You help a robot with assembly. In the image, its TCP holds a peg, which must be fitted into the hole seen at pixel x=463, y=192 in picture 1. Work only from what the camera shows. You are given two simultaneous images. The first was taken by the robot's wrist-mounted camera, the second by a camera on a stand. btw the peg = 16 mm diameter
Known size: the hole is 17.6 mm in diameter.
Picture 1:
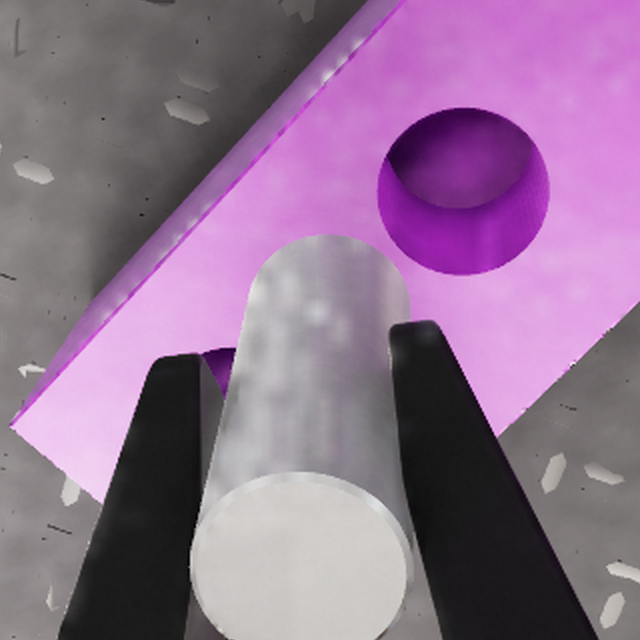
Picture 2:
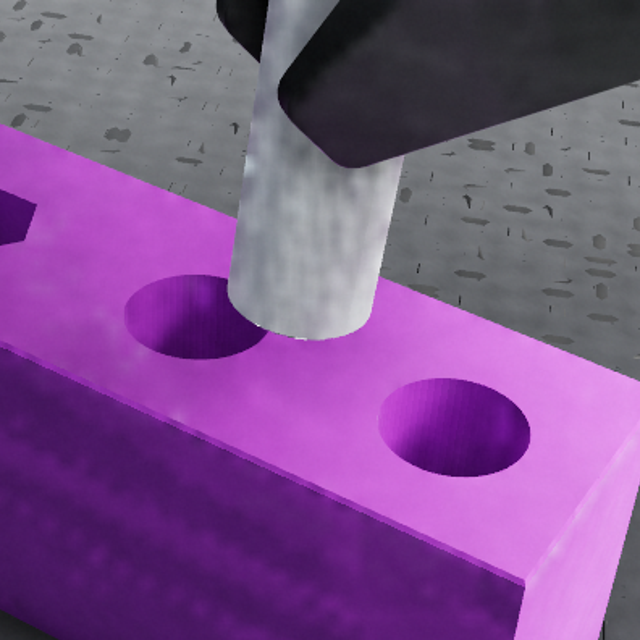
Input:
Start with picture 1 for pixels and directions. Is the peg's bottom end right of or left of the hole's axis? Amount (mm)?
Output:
left, 13.0 mm
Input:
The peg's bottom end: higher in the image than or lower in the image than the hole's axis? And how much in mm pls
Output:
lower, 9.4 mm
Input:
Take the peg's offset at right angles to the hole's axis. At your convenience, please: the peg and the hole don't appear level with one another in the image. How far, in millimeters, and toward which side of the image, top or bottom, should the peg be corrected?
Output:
Toward the top, 9.4 mm
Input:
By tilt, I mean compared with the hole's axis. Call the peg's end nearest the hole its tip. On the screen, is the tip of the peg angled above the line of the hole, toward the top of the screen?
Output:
Yes
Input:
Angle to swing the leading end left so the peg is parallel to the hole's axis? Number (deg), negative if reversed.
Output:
-1
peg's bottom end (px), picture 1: [329, 309]
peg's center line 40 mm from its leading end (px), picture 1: [307, 511]
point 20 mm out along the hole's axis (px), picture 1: [467, 243]
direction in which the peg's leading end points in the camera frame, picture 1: [0.05, -0.40, 0.92]
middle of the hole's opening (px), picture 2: [198, 315]
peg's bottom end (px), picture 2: [299, 300]
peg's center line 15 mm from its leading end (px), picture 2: [320, 183]
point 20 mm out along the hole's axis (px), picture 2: [200, 170]
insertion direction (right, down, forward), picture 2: [-0.13, 0.78, 0.61]
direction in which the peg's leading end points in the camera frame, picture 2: [-0.22, 0.80, 0.56]
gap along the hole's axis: 10.7 mm
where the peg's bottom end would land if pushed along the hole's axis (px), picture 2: [293, 377]
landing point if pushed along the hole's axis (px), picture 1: [335, 278]
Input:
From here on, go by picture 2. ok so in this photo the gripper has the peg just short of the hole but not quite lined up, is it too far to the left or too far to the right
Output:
too far to the right
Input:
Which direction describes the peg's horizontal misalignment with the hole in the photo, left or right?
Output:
Right
